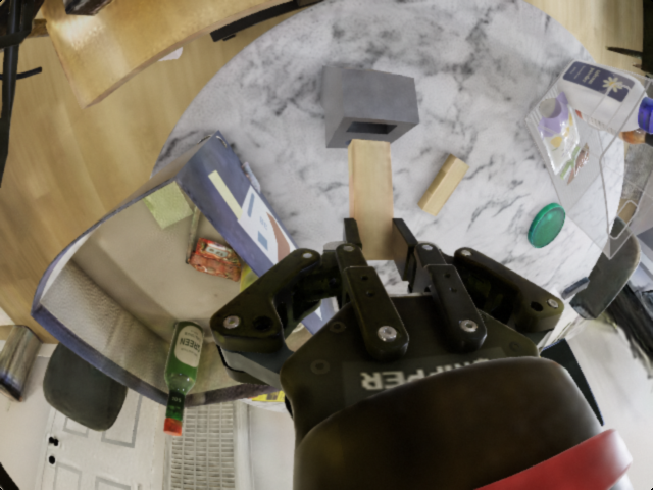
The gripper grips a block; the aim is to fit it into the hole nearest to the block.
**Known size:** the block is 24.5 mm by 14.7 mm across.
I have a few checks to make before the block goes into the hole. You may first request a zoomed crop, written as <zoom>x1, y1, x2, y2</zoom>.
<zoom>260, 90, 450, 280</zoom>
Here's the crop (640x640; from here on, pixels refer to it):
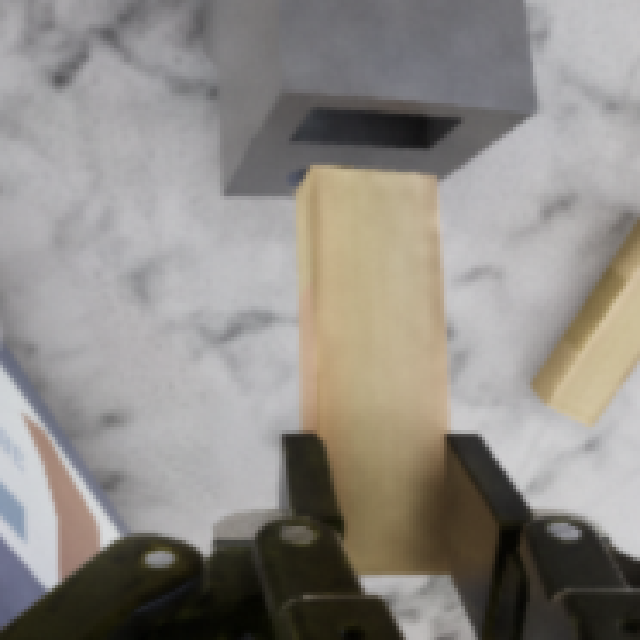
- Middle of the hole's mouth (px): [374, 129]
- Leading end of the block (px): [365, 182]
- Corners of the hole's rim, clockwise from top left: [312, 107], [465, 118], [428, 149], [288, 141]
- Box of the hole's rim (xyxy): [288, 107, 465, 149]
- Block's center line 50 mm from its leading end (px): [374, 442]
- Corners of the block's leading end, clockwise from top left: [311, 163], [438, 174], [413, 200], [294, 192]
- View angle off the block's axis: 68 degrees
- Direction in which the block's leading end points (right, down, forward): [-0.01, -1.00, 0.02]
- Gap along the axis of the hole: 11.0 mm
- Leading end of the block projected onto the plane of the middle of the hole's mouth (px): [361, 129]

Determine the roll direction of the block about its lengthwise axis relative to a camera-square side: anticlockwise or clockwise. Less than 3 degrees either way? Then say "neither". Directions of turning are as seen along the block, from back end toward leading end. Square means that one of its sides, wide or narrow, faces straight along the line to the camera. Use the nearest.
Clockwise

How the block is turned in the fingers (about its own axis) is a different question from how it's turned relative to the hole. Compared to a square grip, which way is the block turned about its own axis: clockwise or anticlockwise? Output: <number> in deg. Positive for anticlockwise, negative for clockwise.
-7

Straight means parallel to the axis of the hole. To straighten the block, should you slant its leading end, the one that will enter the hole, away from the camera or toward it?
toward

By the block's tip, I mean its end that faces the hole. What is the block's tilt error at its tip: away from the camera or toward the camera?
The tip is off by 6° away from the camera.
